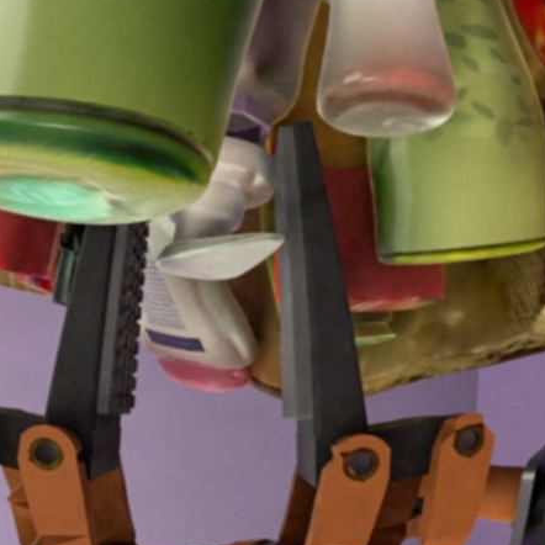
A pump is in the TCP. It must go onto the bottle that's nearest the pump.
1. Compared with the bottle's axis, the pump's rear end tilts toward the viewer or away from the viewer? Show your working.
If it were straight, the pump would be seen about 71° from end-on
It's seen about 63° from end-on
Its rear end leans 71 - 63 = 8° toward the viewer, so its leading end points away from the viewer
So: toward
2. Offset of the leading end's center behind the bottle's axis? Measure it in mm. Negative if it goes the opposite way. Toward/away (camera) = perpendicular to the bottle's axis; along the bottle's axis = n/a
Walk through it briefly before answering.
Leading end at [216, 163], bottle at [218, 130]
Gap along the axis ≈ 6.6 mm
Pushed straight on, it lands at [218, 139]
Its miss has a component of 8.9 px away from the viewer
Scale that way ≈ 1.5 px/mm
Offset = 8.9 / 1.5 = 5.9 mm
So: 5.9
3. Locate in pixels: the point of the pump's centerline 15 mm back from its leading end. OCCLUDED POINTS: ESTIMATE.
[210, 218]
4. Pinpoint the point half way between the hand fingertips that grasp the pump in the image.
[213, 152]
